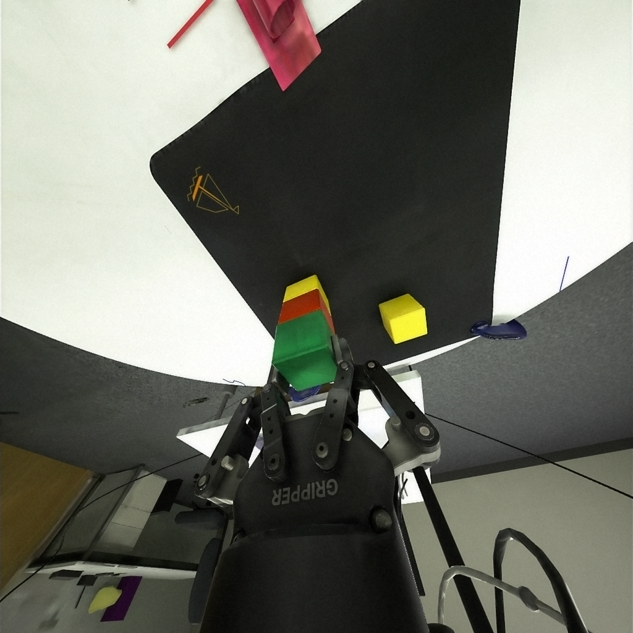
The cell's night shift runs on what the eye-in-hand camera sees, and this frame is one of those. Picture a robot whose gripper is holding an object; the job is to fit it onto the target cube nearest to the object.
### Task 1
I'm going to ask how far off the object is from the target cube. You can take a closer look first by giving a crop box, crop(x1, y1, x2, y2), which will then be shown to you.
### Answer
crop(250, 290, 370, 410)
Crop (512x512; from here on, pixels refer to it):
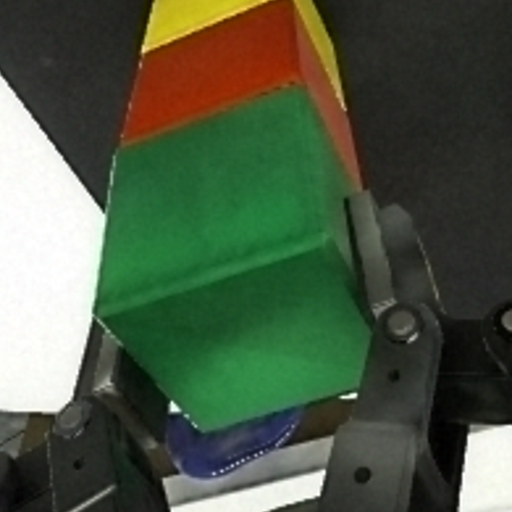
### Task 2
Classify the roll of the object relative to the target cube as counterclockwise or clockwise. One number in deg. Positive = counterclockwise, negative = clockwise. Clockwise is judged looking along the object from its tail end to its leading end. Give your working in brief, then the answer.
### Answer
Across its leading end, its midline runs from [159, 211] to [337, 150]
Matched to the target cube, that would run from [160, 213] to [336, 148]
So it's rolled about 1° clockwise
Answer: -1
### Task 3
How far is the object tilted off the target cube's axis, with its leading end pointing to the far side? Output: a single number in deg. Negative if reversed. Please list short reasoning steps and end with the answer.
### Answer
If it were straight, the object would be seen about 37° from end-on
It's seen about 43° from end-on
Its tail end leans 43 - 37 = 6° to the far side, so its leading end points to the near side
Answer: -6
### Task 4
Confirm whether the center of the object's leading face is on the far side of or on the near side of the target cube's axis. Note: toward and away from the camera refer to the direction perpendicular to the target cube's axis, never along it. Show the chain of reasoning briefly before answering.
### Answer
Leading end at [246, 181], target cube at [247, 183]
Gap along the axis ≈ 3.1 mm
Pushed straight on, it lands at [246, 174]
Its miss has a component of 9.0 px to the near side
Scale that way ≈ 3.12 px/mm
Offset = 9.0 / 3.12 = 2.9 mm
Answer: Near side
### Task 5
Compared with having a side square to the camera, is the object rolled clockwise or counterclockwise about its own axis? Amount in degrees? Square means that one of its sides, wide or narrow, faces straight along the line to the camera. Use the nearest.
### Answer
21 degrees counterclockwise
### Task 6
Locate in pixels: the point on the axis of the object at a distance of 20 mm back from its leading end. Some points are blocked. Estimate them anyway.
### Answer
[249, 240]
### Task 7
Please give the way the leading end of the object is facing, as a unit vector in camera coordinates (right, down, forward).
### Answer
[-0.07, -0.61, 0.79]
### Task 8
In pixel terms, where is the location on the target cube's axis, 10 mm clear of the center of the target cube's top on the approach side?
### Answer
[247, 208]
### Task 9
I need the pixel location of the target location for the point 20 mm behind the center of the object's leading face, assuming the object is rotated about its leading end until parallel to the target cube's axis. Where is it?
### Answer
[246, 234]
